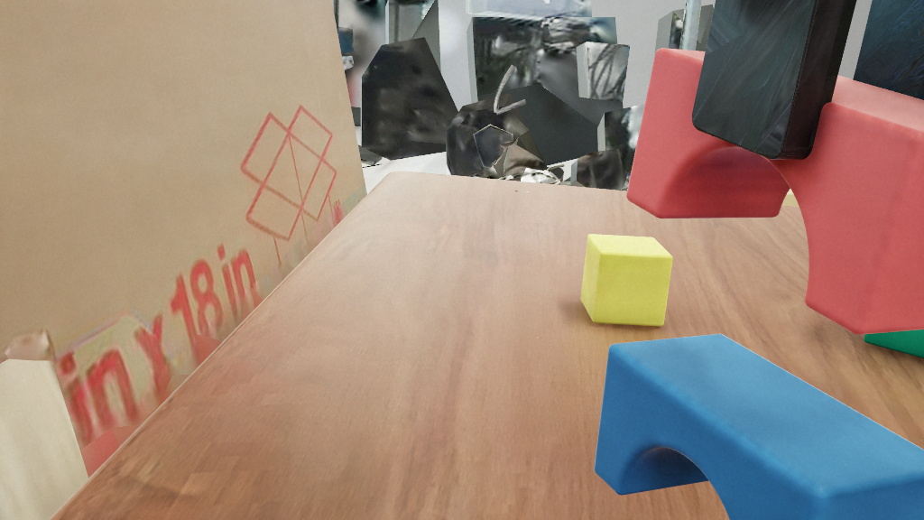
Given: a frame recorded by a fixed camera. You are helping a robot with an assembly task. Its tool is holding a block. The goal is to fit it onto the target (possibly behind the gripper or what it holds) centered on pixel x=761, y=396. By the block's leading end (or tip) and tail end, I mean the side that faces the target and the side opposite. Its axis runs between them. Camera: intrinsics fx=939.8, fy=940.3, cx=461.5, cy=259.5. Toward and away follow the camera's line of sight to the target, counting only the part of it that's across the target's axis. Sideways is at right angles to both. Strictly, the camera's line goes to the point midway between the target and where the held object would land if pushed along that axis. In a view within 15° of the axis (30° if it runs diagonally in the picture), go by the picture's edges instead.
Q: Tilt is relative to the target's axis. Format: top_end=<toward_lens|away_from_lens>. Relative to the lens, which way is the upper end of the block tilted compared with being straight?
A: top_end=toward_lens

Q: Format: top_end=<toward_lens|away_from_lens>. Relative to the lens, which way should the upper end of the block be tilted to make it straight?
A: top_end=away_from_lens

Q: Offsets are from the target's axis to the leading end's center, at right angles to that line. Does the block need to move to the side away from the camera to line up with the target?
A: No

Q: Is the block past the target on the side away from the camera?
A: Yes

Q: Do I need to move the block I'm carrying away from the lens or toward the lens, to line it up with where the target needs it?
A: I need to move it toward the lens.

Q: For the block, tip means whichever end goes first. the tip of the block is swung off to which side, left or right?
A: left

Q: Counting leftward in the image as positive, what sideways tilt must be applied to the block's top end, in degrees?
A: 5°
